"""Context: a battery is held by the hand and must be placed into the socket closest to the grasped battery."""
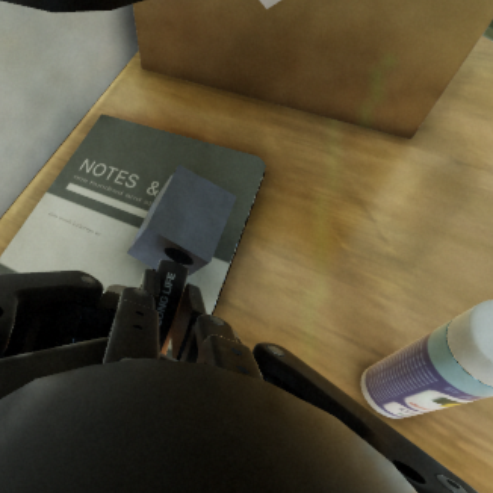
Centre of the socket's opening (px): (178, 256)
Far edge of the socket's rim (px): (176, 261)
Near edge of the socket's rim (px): (181, 250)
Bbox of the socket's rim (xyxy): [163, 247, 193, 265]
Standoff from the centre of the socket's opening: 7 mm
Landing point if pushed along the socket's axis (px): (180, 251)
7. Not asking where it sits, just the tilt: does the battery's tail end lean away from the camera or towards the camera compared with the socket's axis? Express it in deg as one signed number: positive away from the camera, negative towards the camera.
10
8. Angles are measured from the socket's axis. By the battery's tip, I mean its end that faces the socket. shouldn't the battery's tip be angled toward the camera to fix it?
no
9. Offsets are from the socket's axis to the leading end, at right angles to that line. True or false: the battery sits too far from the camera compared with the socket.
False
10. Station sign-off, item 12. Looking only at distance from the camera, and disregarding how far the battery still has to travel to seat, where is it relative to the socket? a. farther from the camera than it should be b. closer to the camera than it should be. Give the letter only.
b
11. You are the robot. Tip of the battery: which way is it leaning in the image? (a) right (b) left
b
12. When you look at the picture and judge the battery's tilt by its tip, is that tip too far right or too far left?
The tip is too far left.
